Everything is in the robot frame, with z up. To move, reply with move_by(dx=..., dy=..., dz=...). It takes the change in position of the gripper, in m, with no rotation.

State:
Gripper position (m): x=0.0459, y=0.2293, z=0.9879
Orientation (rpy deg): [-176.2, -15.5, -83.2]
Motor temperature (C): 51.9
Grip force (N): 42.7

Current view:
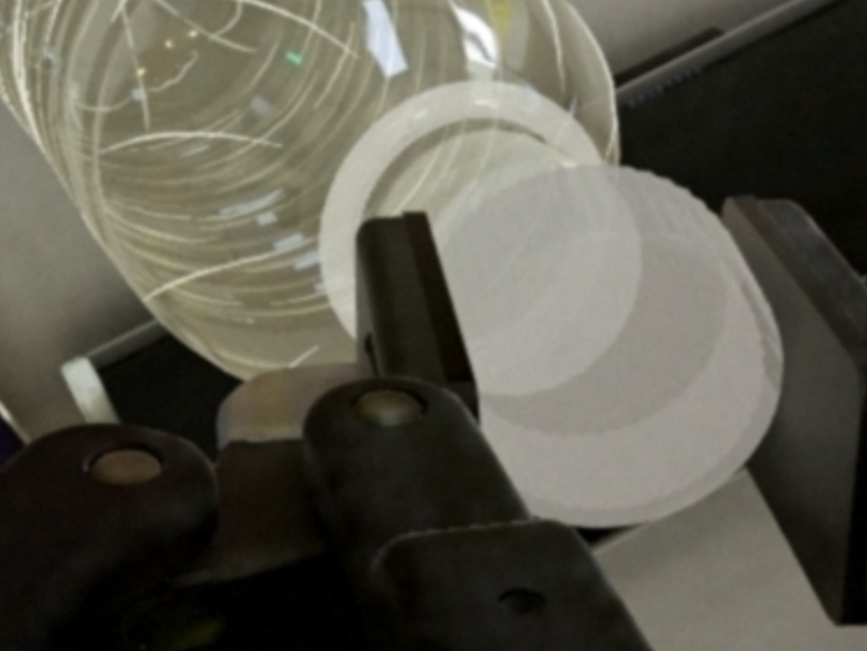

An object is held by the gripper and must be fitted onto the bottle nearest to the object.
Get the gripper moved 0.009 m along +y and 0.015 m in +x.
move_by(dx=0.0150, dy=0.0090, dz=0.0000)
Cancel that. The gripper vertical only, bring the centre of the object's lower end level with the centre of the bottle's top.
move_by(dx=0.0000, dy=0.0000, dz=-0.0106)
